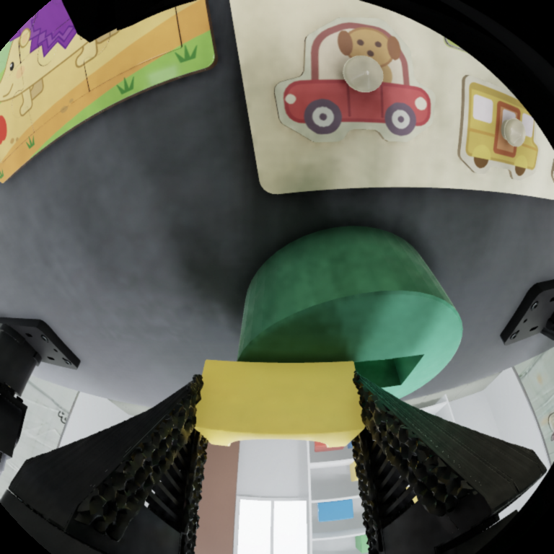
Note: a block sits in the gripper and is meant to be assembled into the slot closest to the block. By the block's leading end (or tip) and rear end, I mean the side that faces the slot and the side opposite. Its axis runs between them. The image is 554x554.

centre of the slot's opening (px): [355, 377]
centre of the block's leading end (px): [279, 378]
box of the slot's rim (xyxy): [288, 354, 424, 394]
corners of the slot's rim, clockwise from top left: [290, 364], [424, 354], [401, 384], [288, 394]
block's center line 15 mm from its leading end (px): [278, 410]
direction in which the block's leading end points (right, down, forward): [0.02, -0.63, 0.78]
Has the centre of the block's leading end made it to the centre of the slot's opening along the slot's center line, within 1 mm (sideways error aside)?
yes
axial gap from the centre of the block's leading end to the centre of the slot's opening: 1 mm
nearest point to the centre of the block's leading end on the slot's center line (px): [355, 378]
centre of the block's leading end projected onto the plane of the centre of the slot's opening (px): [279, 377]
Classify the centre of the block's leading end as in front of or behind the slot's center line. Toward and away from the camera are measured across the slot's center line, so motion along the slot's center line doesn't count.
in front
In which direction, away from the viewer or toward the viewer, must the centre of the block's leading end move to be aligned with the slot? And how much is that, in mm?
away, 9 mm
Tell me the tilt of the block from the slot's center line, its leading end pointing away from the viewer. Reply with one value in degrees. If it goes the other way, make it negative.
0.2
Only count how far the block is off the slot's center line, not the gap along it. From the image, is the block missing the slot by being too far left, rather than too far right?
Yes
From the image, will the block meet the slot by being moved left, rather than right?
No
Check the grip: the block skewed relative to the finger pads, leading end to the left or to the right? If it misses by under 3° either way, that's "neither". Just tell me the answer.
neither
